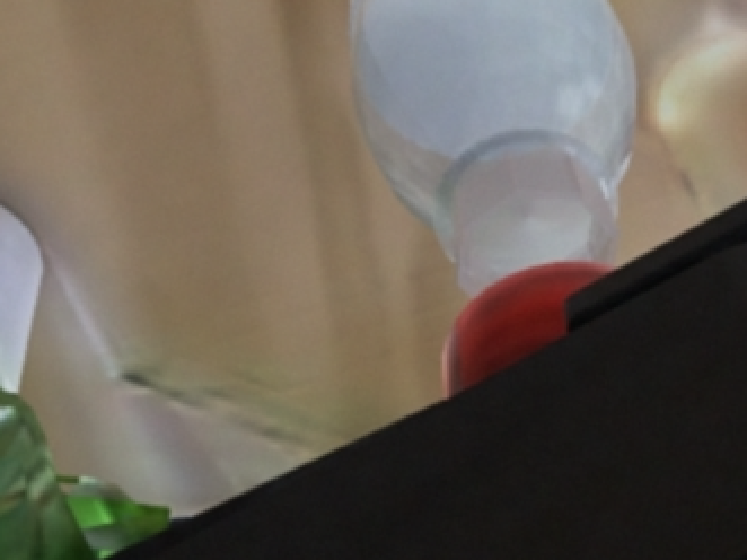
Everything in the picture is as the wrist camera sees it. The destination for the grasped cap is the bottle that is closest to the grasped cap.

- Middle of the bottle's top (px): (538, 260)
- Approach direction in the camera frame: [-0.17, -0.52, 0.83]

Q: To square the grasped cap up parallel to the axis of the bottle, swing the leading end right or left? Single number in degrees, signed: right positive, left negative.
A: -0.5
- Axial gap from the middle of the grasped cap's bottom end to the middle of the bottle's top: 27.3 mm
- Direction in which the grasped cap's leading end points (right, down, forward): [-0.16, -0.53, 0.84]
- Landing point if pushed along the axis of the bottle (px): (535, 249)
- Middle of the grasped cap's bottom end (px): (563, 359)
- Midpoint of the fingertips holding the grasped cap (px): (574, 384)
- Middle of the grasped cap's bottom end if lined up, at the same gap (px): (567, 370)

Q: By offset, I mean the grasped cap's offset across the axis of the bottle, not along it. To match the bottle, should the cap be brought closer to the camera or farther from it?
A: Farther

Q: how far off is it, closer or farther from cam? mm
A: closer, 2.1 mm
